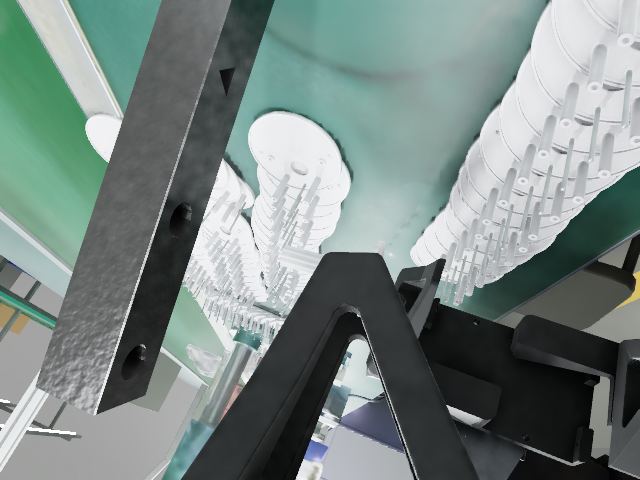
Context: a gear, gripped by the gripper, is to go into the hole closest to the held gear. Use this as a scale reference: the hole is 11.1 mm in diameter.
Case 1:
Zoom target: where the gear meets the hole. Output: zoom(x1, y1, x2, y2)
zoom(100, 150, 330, 380)
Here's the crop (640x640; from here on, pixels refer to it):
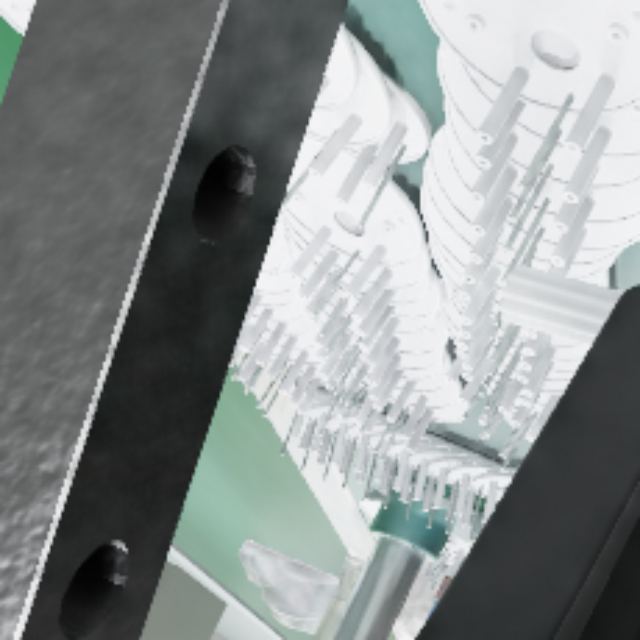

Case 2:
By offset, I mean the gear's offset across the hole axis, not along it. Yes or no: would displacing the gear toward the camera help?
No

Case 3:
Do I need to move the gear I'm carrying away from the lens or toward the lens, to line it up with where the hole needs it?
I need to move it away from the lens.

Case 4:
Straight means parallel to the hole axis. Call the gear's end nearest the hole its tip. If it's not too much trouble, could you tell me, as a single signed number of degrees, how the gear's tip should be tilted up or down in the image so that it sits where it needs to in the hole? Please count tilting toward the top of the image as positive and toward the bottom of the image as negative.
+3.4°

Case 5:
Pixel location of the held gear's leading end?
(511, 292)

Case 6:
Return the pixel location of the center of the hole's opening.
(224, 194)

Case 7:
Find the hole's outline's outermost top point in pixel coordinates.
(242, 146)

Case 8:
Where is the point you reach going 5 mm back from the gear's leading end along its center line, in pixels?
(558, 305)

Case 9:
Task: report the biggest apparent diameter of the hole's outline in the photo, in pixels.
102 px

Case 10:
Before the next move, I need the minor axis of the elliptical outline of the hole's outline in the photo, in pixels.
54 px

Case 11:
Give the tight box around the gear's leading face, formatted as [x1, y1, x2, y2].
[499, 263, 523, 321]

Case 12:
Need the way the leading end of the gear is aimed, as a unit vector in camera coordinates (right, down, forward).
[-0.94, -0.24, 0.25]

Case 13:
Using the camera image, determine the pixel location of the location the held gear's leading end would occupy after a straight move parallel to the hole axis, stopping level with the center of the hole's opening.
(209, 189)
